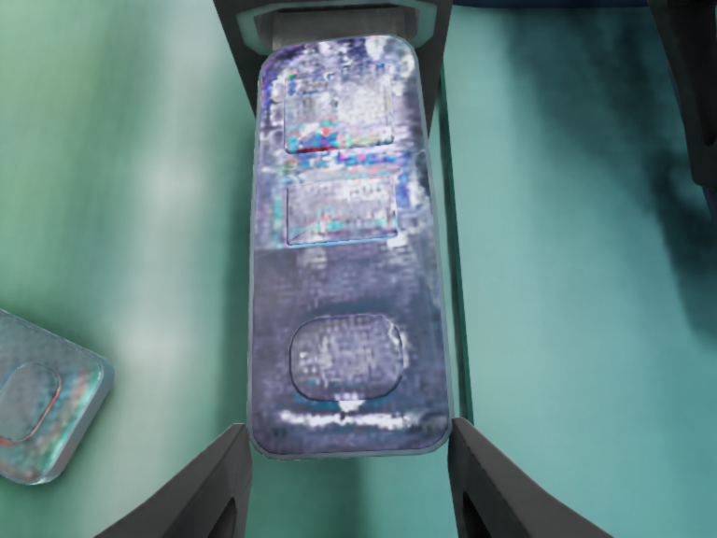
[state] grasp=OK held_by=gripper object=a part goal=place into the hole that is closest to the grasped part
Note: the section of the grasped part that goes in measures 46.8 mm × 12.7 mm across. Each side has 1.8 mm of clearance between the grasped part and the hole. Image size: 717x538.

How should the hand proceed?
Roll the part 5° clockwise, as seen from its back end. Then guide it straight in.
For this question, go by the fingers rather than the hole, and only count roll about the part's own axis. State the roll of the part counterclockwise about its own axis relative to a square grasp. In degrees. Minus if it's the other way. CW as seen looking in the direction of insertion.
6
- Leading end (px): (337, 48)
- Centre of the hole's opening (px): (337, 28)
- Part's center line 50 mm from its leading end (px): (343, 194)
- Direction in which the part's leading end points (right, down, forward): [-0.04, -0.94, 0.33]
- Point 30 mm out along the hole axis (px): (338, 106)
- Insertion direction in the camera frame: [-0.03, -0.93, 0.35]
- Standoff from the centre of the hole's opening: 9 mm
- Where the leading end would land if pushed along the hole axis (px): (337, 26)
